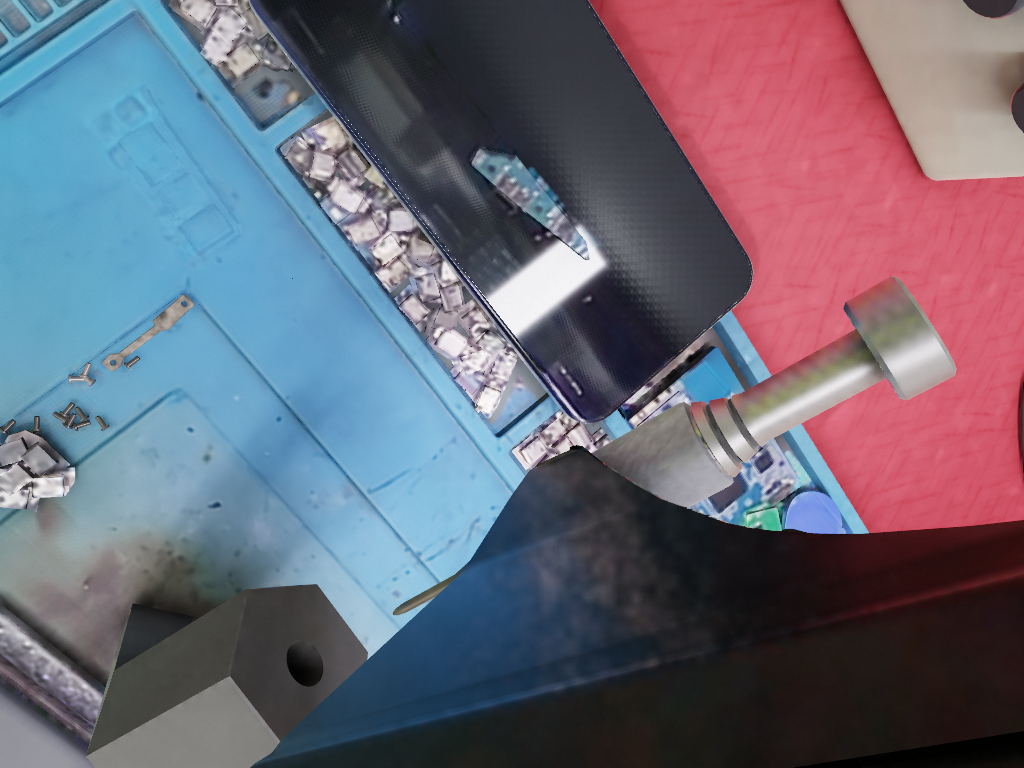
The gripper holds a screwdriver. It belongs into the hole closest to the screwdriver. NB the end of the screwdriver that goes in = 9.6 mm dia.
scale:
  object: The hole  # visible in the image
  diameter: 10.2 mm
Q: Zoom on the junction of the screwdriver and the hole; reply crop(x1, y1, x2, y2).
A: crop(160, 438, 490, 768)
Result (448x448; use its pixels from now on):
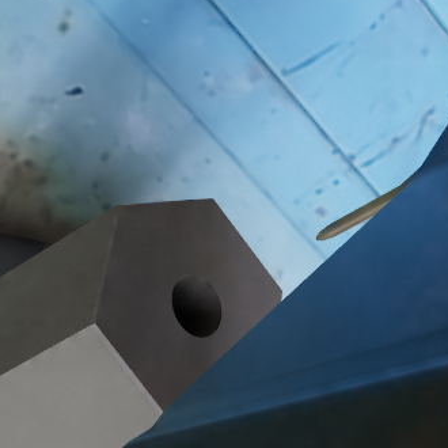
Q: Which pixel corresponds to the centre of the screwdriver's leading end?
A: (317, 238)
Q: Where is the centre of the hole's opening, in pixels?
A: (197, 305)
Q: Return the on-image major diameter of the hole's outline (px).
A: 65 px
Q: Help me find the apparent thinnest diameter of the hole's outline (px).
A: 47 px
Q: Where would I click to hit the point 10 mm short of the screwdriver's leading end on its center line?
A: (370, 209)
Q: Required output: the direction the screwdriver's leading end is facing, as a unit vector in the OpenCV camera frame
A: [-0.80, 0.50, 0.33]
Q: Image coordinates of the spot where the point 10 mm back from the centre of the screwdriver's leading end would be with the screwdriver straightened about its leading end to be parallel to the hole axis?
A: (367, 211)
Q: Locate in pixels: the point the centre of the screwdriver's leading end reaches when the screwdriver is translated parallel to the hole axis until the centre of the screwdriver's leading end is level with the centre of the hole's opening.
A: (176, 314)
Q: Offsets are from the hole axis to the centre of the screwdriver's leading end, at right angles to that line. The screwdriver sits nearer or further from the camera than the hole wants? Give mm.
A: Nearer, 4.8 mm.
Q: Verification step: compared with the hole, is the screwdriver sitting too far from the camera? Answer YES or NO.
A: NO
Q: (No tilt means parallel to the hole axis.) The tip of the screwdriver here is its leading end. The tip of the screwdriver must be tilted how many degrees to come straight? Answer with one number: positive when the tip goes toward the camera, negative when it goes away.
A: -5°
